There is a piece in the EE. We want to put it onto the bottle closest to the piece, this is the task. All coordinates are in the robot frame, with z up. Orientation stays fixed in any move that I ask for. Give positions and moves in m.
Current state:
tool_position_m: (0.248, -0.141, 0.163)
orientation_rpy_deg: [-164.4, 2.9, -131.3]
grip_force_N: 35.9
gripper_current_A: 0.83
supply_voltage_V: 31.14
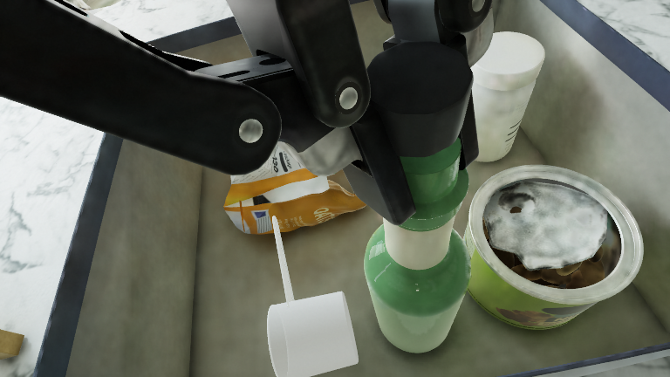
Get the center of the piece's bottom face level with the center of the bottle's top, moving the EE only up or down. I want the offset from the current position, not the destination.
(0.000, 0.000, -0.009)
